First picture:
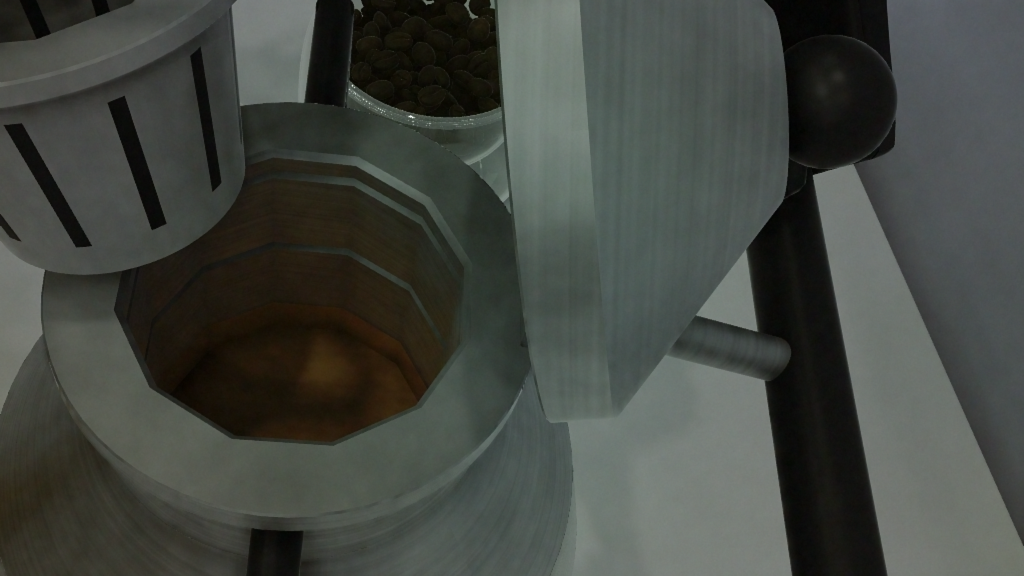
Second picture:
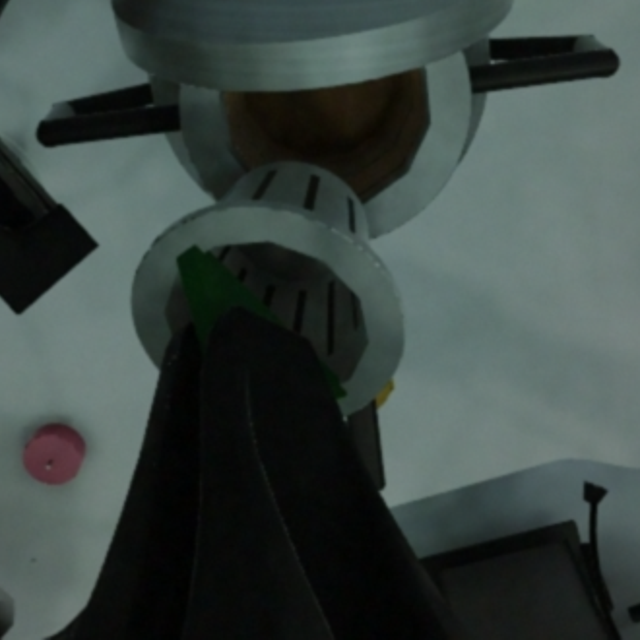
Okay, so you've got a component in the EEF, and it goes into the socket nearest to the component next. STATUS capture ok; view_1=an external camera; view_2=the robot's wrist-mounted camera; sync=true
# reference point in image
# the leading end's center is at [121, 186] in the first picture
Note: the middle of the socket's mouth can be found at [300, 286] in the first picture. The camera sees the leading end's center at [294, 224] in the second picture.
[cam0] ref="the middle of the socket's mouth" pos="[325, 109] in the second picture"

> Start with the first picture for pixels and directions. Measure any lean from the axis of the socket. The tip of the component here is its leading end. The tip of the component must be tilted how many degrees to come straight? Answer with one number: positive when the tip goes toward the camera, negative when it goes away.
-12°
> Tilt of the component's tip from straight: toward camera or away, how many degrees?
Toward, 12°
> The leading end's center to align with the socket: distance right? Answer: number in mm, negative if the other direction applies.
23.0
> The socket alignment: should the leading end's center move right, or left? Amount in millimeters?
Right, 23.0 mm
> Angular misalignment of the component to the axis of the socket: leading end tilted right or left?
Right
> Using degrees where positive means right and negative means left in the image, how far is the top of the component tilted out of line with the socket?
-10°
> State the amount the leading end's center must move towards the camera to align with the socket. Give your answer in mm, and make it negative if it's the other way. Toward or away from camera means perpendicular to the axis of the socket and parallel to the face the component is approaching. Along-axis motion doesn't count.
15.2
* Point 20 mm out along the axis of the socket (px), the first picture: [303, 199]
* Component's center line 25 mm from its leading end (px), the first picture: [60, 33]
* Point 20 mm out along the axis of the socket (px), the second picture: [328, 126]
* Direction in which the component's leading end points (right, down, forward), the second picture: [0.15, -0.48, 0.86]
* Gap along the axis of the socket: 4.8 mm
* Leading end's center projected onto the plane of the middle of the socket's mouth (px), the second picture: [294, 218]
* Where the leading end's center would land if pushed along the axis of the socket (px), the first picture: [125, 207]
